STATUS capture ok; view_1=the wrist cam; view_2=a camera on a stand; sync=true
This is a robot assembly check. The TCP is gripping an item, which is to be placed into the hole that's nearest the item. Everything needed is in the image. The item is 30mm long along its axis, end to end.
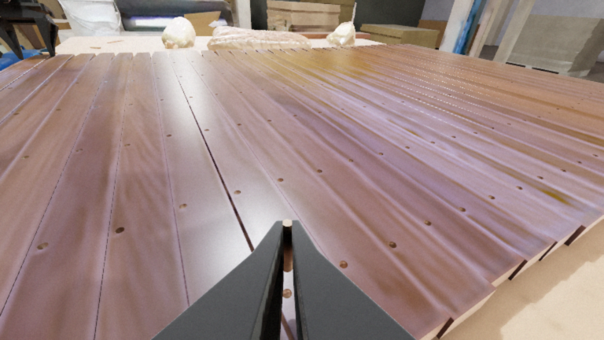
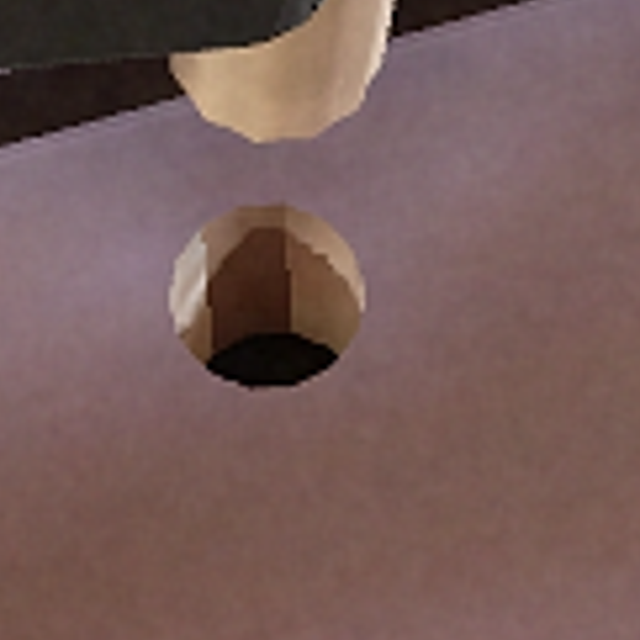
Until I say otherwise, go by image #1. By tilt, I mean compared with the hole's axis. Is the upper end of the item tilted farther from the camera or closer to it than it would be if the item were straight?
farther
